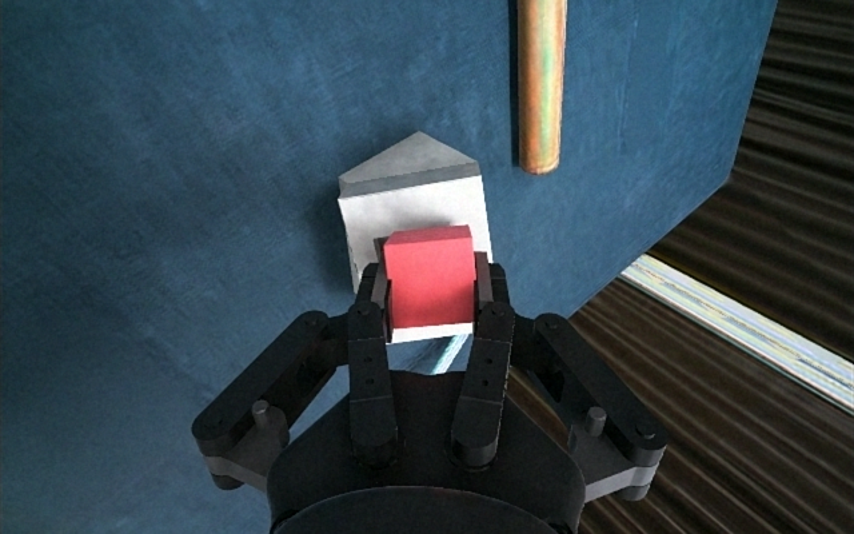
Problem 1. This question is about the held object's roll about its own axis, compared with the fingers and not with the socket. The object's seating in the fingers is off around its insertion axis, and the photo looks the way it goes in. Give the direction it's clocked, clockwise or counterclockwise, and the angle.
counterclockwise, 5.8°
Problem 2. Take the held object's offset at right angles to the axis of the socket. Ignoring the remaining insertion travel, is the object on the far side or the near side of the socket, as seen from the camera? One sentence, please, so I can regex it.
It is on the near side.
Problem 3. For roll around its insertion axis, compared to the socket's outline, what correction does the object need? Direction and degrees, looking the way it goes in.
Counterclockwise 3.9°
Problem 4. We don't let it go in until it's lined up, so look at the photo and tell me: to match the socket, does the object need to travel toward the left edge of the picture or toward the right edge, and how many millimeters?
Toward the left edge, 7.5 mm
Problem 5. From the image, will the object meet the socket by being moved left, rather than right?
Yes
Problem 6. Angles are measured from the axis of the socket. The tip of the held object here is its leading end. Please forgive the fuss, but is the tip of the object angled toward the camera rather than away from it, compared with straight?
No
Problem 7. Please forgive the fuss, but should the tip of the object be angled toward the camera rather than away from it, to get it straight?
Yes
